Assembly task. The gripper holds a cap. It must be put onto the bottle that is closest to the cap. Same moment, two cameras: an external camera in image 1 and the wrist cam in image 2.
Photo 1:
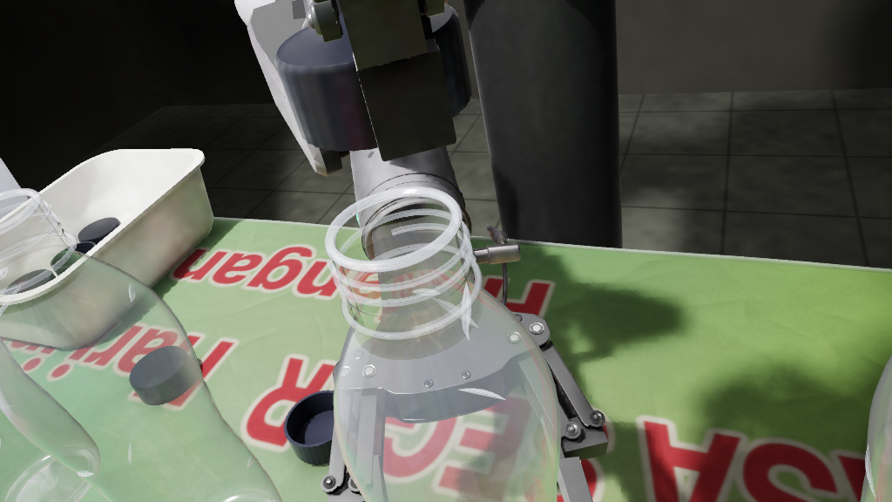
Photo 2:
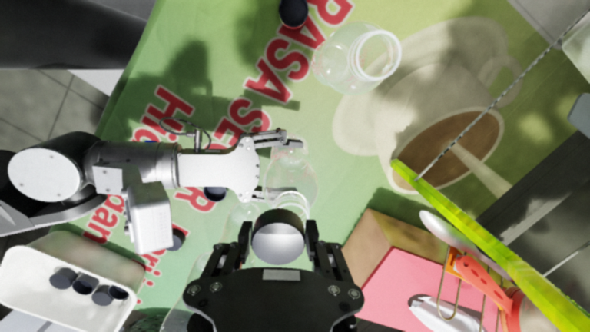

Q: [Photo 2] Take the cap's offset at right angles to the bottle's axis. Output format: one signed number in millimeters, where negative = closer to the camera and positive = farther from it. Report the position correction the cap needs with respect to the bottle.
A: 6.1
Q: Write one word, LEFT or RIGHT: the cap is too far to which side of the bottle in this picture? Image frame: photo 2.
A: LEFT
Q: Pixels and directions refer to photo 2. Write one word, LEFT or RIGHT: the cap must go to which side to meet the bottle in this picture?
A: RIGHT
